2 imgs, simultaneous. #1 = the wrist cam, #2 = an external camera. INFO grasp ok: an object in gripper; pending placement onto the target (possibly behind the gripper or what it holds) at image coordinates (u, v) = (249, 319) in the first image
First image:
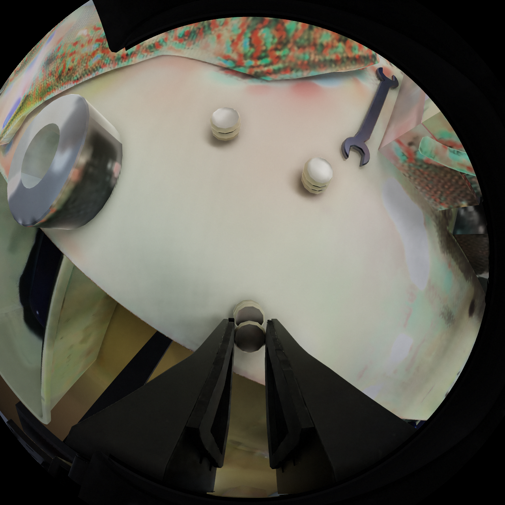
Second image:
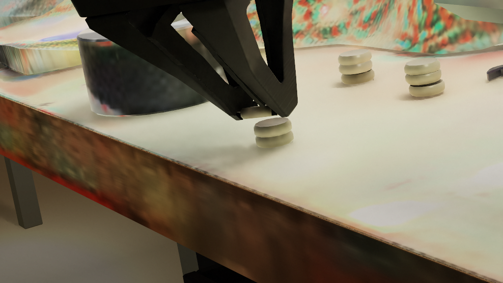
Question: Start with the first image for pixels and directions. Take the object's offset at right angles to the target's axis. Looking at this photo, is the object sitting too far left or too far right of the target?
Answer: It's sitting too far left.
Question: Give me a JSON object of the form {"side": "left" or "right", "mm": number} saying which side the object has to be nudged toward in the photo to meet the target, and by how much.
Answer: {"side": "right", "mm": 1.2}
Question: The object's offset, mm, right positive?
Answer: -1.2 mm
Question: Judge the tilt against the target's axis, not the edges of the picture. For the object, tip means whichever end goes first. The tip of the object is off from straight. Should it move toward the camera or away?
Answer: toward
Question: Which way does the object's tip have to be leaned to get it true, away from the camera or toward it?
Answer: Toward
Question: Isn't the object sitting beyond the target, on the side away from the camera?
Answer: Yes
